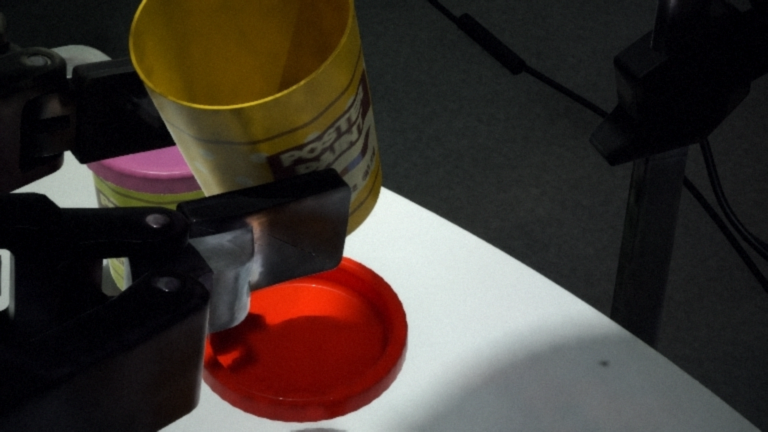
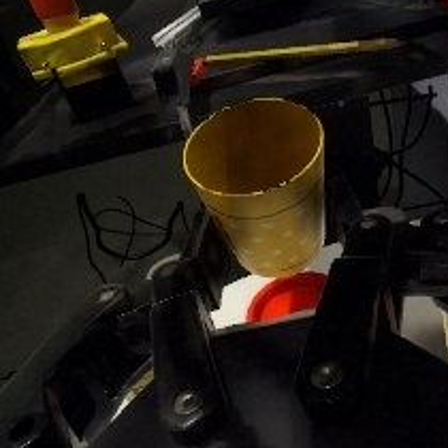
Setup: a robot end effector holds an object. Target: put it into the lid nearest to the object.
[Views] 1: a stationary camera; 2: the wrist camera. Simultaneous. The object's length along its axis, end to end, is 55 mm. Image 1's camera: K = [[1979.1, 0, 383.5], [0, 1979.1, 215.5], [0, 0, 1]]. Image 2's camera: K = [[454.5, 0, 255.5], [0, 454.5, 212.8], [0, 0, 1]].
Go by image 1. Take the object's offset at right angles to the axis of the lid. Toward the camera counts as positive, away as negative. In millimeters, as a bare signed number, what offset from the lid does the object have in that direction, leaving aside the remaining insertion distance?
-0.7
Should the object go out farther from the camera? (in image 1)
No
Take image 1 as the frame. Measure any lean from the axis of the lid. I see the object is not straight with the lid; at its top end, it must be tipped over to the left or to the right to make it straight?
It must be tipped to the right.
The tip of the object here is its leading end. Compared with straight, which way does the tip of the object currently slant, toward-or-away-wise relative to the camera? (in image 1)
Away from the camera
